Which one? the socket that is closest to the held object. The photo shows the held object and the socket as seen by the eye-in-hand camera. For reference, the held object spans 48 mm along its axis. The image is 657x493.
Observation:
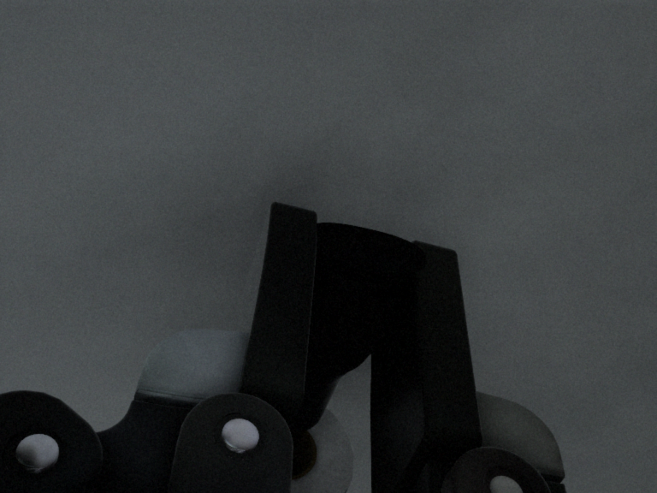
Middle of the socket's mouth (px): (281, 447)
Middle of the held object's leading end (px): (294, 406)
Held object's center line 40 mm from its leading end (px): (353, 277)
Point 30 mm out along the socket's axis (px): (326, 352)
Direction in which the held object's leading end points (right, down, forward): [-0.26, 0.65, 0.72]
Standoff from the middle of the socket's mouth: 10.2 mm
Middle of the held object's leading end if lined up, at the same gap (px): (295, 418)
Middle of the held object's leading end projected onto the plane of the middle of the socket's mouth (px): (281, 436)

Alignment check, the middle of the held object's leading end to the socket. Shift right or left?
Right

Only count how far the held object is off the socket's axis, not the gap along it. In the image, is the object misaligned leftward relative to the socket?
Yes

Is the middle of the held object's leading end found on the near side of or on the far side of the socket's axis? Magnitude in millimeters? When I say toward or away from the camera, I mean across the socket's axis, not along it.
Far side, 2.3 mm

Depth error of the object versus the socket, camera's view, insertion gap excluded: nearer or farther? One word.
farther

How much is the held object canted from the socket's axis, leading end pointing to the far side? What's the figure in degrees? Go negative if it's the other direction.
7

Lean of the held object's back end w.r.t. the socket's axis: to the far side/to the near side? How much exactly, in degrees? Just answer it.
Near side, 7°
